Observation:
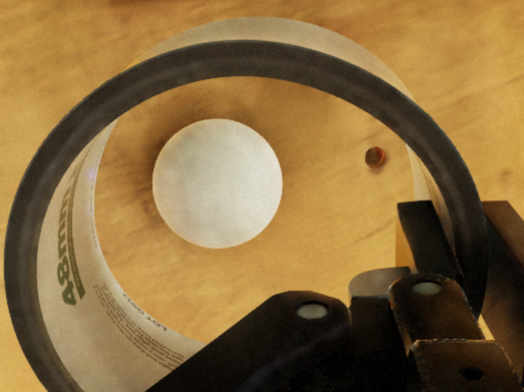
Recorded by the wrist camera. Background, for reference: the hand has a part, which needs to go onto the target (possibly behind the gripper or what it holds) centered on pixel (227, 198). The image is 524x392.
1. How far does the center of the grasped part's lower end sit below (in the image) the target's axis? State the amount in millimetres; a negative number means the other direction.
-7

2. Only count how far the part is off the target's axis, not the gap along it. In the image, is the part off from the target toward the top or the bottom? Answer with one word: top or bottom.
top

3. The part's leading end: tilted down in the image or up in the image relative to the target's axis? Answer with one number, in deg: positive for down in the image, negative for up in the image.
-3

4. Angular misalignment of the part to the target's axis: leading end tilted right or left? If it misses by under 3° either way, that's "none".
right
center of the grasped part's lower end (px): [251, 203]
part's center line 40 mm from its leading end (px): [242, 263]
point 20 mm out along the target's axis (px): [238, 215]
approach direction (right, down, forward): [-0.23, -0.26, 0.94]
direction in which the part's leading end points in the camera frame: [-0.01, -0.32, 0.95]
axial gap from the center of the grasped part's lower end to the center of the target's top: 35 mm
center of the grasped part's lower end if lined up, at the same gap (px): [248, 230]
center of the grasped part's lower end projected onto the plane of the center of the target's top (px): [229, 175]
